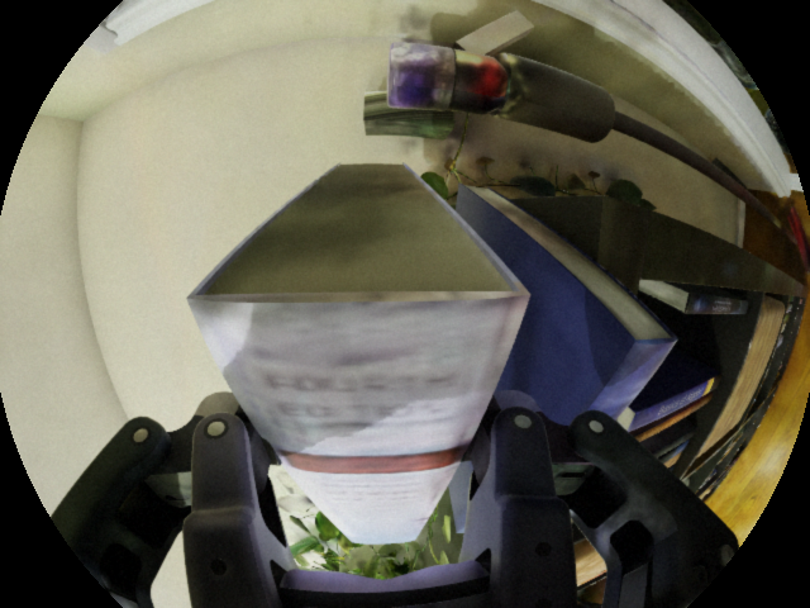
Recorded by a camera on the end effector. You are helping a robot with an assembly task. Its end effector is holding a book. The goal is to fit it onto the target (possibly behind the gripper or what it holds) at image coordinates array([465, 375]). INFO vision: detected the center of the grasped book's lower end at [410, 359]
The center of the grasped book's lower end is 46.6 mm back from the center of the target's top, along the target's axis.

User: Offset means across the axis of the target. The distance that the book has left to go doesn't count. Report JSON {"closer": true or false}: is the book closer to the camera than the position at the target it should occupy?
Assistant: {"closer": true}
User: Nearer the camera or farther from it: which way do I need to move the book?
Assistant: Farther from it.
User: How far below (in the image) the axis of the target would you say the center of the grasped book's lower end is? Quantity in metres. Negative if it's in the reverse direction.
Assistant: -0.013
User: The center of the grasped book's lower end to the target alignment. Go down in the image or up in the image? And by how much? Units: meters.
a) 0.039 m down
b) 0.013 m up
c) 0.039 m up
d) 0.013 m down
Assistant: d
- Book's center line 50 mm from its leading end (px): [335, 361]
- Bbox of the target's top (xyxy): [429, 178, 635, 533]
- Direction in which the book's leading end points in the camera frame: [0.99, -0.02, 0.10]
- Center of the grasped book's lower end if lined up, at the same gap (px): [406, 378]
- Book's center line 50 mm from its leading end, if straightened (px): [335, 360]
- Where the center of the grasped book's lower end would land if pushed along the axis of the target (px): [477, 357]
